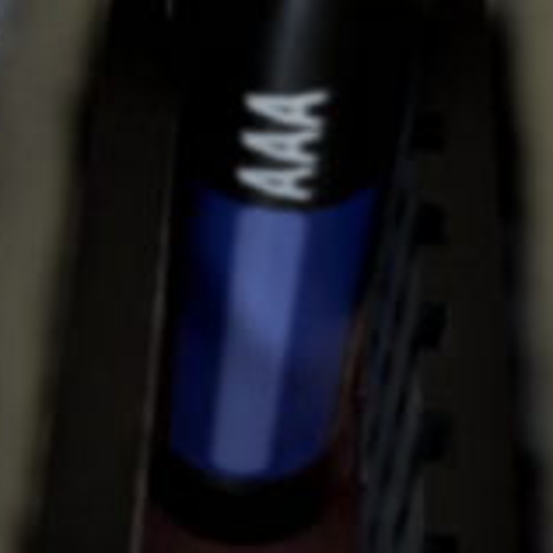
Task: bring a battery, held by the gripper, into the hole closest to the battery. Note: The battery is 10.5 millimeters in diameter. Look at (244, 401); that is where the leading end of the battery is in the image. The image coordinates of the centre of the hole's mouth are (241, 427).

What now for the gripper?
Swing the battery's back end 4 degrees right, pivoting on its leading end. Then guide it straight in.
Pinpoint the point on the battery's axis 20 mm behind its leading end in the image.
(271, 194)
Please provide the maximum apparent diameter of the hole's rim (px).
235
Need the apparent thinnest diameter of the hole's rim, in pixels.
223
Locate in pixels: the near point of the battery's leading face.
(216, 496)
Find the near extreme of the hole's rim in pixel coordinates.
(208, 540)
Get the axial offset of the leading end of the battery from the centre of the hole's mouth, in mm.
2.9
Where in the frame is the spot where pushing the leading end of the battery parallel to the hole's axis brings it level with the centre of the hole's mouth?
(237, 424)
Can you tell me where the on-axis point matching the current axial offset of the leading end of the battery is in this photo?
(248, 404)
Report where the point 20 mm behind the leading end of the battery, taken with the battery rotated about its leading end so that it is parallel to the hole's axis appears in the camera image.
(299, 212)
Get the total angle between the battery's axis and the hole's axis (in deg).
4
